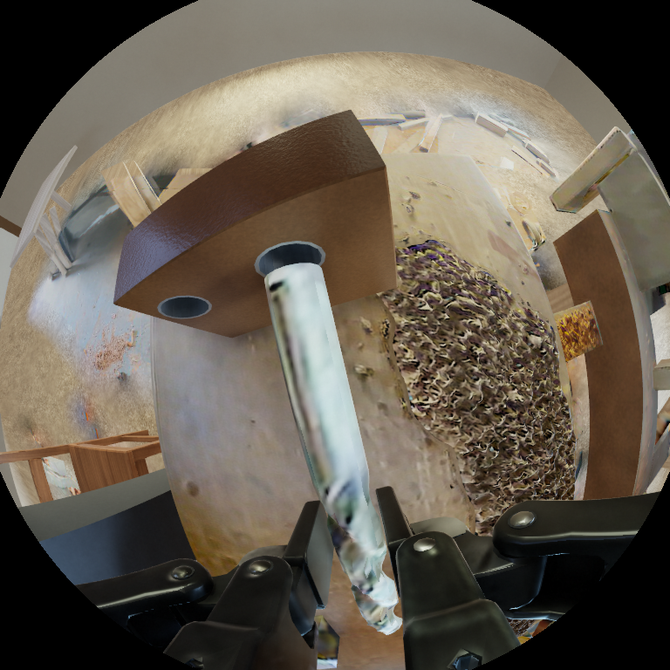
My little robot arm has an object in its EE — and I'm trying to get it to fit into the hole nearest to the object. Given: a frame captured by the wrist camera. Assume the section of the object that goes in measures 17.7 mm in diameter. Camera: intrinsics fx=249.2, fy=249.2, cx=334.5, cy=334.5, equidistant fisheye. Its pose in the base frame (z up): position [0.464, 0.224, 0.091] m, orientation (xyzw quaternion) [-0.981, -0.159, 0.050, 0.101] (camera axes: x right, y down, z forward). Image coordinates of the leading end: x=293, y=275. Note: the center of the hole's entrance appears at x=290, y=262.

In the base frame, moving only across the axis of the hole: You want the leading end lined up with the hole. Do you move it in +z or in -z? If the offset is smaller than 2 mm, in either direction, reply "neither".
neither
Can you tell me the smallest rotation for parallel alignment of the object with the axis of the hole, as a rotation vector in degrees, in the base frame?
[-7, -4, 0]
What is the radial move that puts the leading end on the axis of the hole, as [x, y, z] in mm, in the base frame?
[-0.2, -0.1, -0.3]
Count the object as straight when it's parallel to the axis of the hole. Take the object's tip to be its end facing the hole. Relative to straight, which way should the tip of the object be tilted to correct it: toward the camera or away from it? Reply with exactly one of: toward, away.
away
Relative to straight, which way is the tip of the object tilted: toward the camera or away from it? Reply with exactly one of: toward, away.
toward
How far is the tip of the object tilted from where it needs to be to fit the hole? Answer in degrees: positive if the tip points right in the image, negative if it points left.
-1.6°
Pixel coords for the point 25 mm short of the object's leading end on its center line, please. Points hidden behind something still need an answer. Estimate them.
x=310, y=355
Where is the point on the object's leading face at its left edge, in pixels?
x=264, y=281
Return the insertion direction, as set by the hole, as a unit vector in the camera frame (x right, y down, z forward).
[-0.21, -0.95, 0.22]
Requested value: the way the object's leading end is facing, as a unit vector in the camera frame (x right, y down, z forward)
[-0.23, -0.97, 0.08]
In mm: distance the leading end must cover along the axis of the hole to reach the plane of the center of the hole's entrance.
4.9 mm
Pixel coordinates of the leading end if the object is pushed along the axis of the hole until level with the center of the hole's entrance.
x=290, y=261
